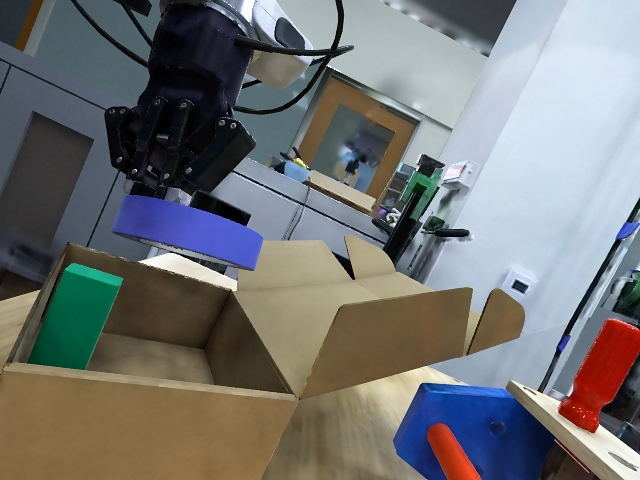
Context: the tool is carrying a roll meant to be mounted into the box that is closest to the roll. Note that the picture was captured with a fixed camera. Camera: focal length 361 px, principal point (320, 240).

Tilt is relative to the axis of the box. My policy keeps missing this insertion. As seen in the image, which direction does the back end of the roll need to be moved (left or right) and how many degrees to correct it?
Right, 5 degrees
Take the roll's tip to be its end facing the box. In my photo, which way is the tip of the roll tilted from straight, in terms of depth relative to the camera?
Toward the camera
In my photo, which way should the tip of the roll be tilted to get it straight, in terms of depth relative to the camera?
Away from the camera
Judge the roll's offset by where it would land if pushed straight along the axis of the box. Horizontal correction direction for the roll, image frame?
right
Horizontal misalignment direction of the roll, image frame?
left
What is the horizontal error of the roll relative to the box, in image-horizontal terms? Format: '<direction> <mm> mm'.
left 2.7 mm
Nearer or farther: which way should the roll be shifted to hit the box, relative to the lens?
Nearer
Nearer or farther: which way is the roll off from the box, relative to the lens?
Farther
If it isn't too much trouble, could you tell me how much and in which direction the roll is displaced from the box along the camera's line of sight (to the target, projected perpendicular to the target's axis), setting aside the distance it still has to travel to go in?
15.1 mm away from the camera
